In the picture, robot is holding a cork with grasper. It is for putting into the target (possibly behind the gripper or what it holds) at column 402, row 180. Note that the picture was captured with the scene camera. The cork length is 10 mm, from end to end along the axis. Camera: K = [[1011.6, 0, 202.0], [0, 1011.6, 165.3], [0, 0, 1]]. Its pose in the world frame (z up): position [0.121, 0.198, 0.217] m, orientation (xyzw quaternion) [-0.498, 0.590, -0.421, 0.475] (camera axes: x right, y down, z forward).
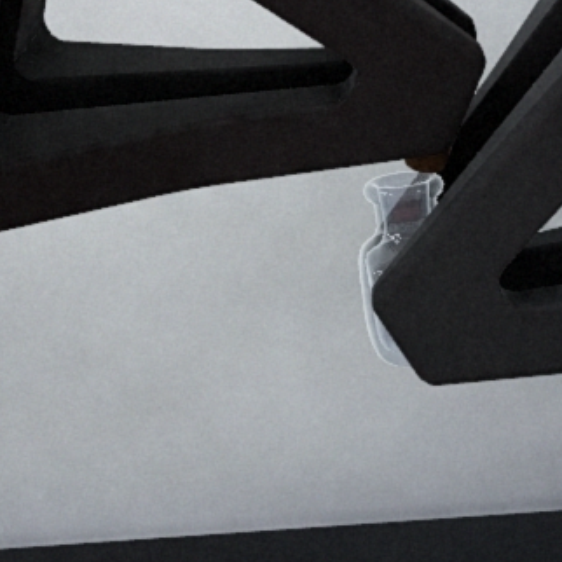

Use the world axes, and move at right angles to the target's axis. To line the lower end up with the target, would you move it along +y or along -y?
+y
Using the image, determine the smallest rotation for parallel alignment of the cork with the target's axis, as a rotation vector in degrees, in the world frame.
[-12, 8, 0]
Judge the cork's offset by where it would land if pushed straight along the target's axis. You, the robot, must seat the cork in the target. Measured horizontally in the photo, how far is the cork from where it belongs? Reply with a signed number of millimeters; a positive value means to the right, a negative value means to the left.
+3 mm
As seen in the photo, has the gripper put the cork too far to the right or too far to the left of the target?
It has put it too far to the right.
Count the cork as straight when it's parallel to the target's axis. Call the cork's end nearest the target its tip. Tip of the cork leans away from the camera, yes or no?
Yes
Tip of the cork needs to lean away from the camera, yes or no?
No
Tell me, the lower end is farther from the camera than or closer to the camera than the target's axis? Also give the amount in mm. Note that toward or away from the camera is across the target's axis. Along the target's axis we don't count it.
1 mm farther
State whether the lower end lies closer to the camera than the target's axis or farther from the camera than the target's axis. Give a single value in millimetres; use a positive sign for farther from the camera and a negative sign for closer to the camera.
+1
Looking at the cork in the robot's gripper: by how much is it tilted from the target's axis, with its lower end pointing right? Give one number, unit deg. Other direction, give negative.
-13.4
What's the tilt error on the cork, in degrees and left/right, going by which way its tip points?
13.4° left
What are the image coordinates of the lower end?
(423, 168)
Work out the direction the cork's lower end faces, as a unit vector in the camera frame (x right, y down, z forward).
[-0.07, 0.94, 0.32]
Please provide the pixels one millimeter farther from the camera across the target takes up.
1.7
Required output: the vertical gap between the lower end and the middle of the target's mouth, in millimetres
1
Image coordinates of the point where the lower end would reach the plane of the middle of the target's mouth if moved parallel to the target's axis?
(424, 176)
